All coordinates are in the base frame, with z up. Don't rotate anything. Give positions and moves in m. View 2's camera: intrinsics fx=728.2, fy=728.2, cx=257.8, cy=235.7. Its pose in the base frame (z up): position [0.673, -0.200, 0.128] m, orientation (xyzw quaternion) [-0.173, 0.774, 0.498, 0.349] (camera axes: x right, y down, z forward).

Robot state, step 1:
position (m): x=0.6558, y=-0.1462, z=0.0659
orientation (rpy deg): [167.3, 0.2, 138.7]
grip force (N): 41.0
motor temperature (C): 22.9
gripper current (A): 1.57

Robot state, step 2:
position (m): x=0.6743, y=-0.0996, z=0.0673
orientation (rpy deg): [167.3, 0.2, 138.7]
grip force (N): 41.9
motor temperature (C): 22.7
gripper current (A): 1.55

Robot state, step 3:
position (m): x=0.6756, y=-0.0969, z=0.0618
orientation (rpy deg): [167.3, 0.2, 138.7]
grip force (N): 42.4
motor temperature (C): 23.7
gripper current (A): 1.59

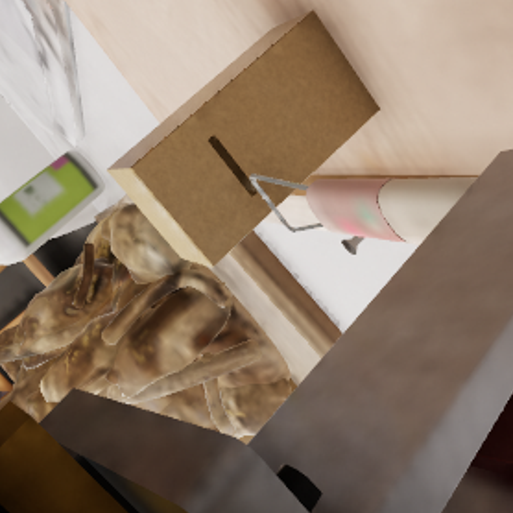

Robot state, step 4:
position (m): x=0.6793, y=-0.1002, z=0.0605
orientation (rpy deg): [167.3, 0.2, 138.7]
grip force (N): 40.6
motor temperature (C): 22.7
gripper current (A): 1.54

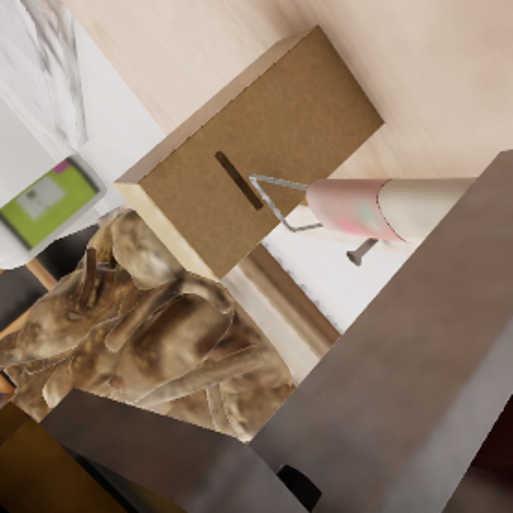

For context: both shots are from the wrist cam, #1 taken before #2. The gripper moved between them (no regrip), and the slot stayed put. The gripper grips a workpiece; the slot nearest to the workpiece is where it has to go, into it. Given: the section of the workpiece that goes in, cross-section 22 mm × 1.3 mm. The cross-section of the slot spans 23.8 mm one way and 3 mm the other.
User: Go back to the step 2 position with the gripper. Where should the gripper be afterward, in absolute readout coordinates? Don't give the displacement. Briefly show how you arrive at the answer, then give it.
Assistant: Now at x=0.6793, y=-0.1002, z=0.0605
Move by x=-0.0050, y=0.0006, z=0.0068
x: 0.6793 - 0.0050 = 0.6743
y: -0.1002 + 0.0006 = -0.0996
z: 0.0605 + 0.0068 = 0.0673
Final answer: x=0.6743, y=-0.0996, z=0.0673
